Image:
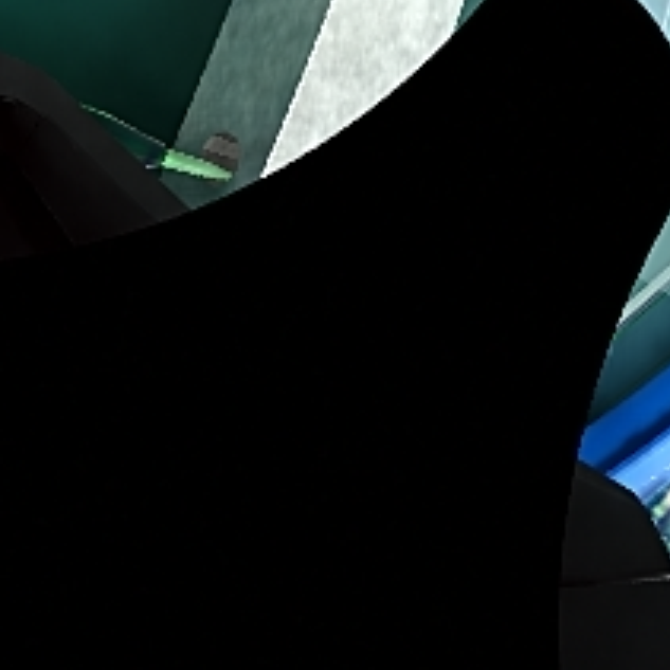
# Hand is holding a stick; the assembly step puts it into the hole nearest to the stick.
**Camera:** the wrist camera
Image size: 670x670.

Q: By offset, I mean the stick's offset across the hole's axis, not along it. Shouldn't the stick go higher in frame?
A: Yes
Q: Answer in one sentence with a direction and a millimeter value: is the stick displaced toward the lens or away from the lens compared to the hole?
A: It is displaced 5 mm toward the lens.
